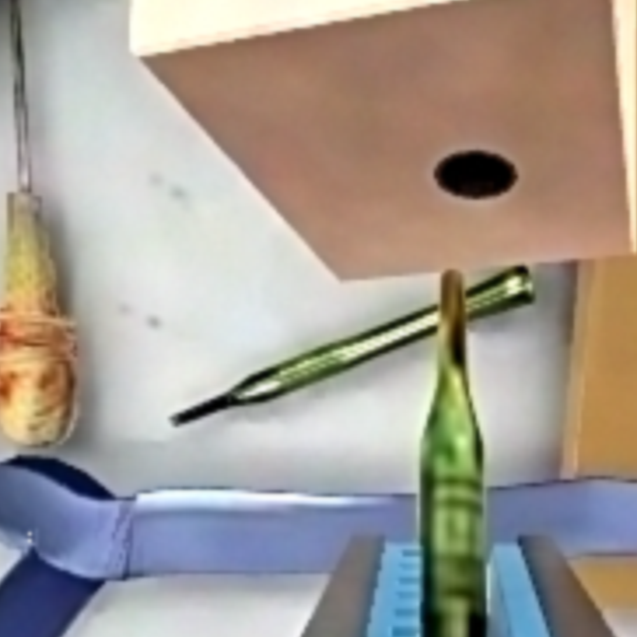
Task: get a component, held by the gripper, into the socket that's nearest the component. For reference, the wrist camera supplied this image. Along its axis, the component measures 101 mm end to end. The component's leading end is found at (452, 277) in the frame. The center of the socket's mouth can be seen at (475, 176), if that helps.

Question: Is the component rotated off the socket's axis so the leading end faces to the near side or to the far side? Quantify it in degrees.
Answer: Far side, 15°

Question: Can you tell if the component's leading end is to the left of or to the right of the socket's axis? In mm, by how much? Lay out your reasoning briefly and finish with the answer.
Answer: Leading end at (452, 277), socket at (475, 176)
Gap along the axis ≈ 14.2 mm
Pushed straight in, it lands at (454, 174)
Its miss has a component of 20.9 px left
Scale that way ≈ 7.53 px/mm
Offset = 20.9 / 7.53 = 2.8 mm
Answer: Left, 2.8 mm
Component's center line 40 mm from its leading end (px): (451, 564)
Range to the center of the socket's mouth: 11.8 cm
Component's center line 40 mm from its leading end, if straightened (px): (446, 581)
